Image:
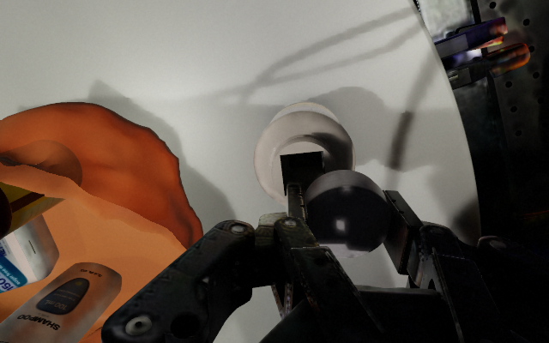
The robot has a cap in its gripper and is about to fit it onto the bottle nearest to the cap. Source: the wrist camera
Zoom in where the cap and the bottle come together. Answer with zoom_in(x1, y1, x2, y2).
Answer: zoom_in(230, 90, 460, 320)
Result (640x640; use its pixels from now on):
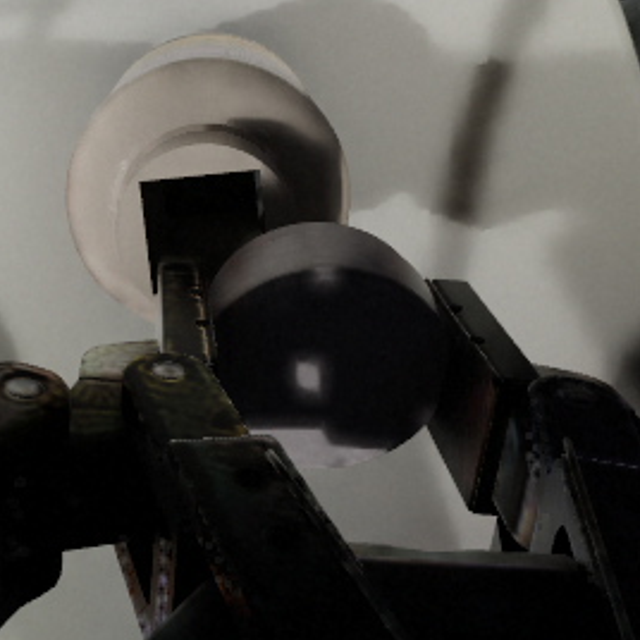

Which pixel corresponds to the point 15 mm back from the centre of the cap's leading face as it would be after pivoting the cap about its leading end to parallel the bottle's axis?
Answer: (320, 349)

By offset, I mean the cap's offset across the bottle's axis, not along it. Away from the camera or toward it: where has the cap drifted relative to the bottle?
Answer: Away from it

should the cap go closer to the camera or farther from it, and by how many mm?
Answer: closer to the camera, 14.8 mm

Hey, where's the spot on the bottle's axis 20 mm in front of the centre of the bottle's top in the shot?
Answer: (204, 268)

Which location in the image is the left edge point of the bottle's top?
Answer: (114, 245)

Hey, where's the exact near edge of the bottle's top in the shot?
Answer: (191, 144)

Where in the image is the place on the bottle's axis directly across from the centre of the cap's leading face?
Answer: (204, 245)

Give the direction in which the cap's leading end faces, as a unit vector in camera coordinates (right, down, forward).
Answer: [0.06, -0.49, 0.87]

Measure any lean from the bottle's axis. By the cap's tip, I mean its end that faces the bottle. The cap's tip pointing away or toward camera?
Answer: toward

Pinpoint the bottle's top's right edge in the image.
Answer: (297, 221)

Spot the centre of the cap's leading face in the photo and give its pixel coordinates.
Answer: (311, 315)

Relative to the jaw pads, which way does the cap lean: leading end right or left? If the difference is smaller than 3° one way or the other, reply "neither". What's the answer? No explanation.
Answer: neither

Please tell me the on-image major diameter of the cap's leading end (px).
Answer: 216 px

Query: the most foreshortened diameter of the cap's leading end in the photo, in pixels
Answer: 176 px

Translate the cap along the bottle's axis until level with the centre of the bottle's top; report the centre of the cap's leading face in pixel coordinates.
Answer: (307, 301)
